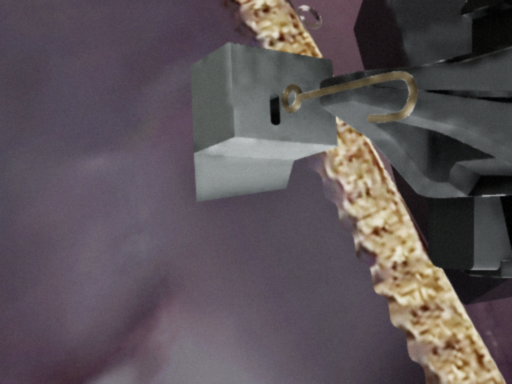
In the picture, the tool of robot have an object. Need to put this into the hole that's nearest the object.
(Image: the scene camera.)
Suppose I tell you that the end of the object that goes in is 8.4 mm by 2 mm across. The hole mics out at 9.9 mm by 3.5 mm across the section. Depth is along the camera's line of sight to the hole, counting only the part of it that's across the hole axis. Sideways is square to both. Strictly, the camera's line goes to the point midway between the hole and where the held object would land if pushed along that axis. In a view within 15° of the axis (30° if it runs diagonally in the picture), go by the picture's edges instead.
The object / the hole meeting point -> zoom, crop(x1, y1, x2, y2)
crop(240, 10, 370, 140)
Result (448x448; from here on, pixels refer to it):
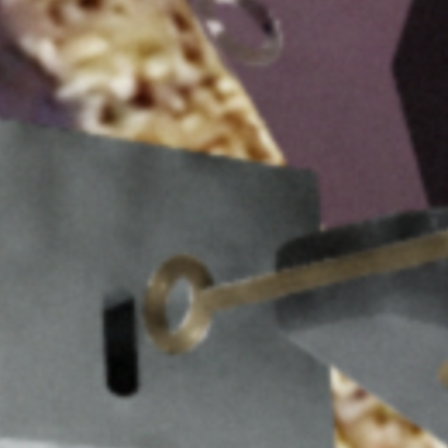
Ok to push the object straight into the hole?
No. Swing the object's tail end 9° toward the top of the picture, pivoting on its leading end. Move the object 1.5 mm toward the bottom of the picture and 1.1 mm away from the viewer. Then guide it straight in.
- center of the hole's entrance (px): x=120, y=341
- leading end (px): x=147, y=309
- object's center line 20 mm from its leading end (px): x=307, y=282
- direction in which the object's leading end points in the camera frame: [-0.59, 0.00, 0.81]
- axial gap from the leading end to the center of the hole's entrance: 6.6 mm
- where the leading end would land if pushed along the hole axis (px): x=103, y=328
